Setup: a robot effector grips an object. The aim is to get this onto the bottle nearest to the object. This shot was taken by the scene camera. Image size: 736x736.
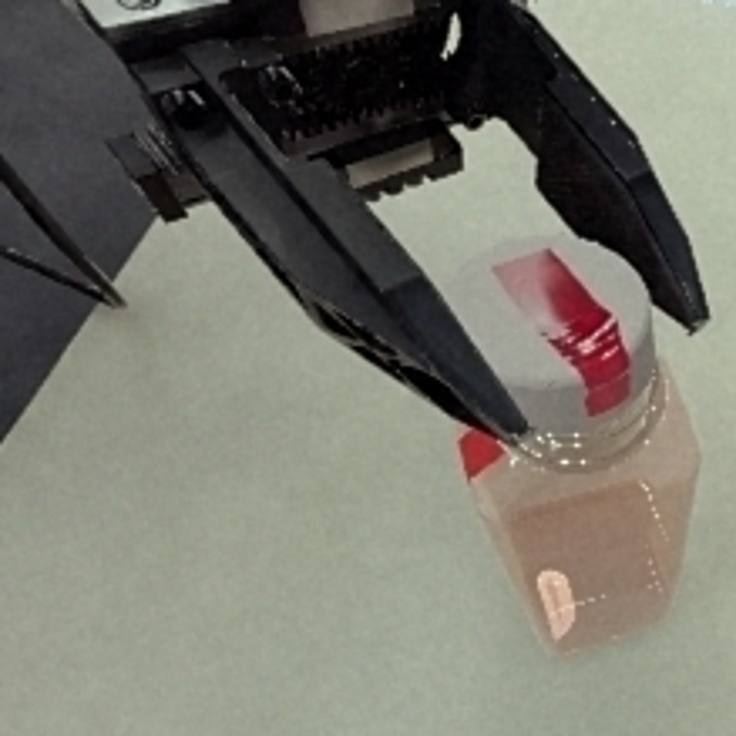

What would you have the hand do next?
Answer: Shift the object 3.1 mm right and 1.0 mm farther from the camera. Then push it straight on.
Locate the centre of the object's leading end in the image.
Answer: (556, 352)
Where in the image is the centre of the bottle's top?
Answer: (572, 352)
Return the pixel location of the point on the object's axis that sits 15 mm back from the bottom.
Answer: (548, 300)
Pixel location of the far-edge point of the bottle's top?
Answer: (563, 289)
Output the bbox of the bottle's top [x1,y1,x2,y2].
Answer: [482, 290, 657, 424]
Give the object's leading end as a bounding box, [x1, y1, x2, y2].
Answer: [451, 280, 654, 434]
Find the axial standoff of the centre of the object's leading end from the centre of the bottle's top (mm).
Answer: 1.9 mm
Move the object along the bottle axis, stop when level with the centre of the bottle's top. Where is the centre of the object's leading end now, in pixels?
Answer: (557, 357)
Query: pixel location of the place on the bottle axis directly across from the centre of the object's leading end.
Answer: (571, 347)
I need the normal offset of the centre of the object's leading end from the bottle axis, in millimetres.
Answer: 3.3 mm
